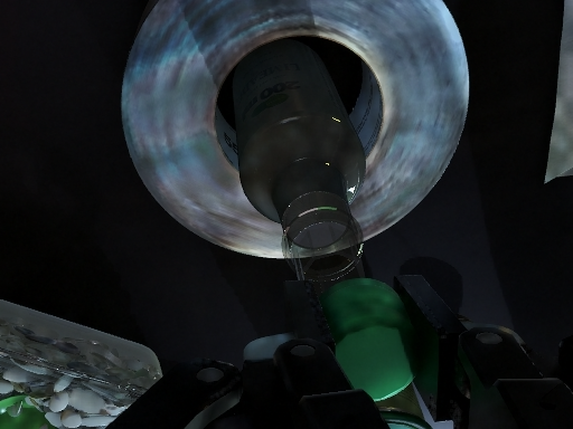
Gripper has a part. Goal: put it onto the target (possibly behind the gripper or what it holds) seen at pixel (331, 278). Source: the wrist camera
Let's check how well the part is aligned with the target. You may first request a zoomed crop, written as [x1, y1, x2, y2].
[260, 190, 460, 390]
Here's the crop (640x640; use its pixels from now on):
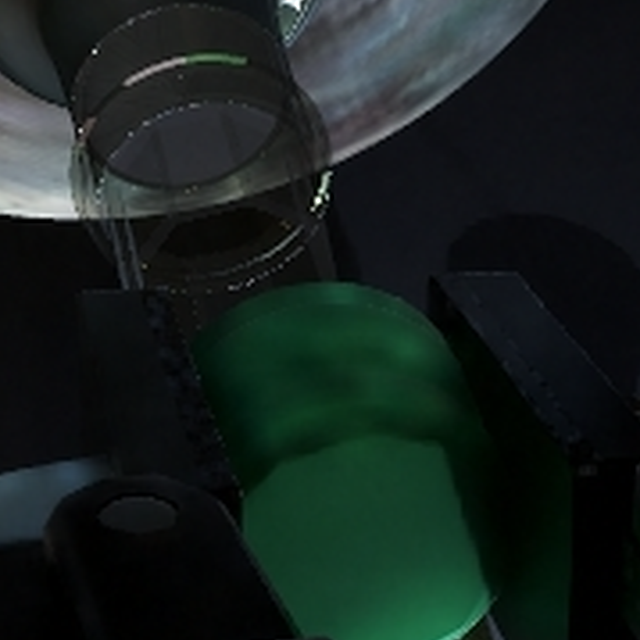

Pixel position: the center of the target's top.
(230, 283)

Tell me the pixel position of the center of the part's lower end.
(308, 410)

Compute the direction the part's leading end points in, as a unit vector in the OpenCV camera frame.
[-0.11, -0.45, 0.89]

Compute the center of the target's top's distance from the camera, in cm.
18.6 cm

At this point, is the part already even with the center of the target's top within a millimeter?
No

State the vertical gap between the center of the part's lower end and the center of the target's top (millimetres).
20 mm

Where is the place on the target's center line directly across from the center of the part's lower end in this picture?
(270, 435)

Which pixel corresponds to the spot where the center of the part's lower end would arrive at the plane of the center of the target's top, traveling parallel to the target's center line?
(264, 260)

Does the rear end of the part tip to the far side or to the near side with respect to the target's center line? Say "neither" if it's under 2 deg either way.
Near side

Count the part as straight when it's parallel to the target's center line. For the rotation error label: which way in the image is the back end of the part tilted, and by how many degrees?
Right, 2°

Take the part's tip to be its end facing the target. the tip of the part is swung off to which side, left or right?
left

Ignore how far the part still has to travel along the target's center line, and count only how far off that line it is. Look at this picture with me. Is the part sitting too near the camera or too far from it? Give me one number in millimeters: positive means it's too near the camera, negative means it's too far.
+2 mm

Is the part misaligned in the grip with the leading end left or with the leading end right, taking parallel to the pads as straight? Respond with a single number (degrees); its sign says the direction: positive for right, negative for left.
0
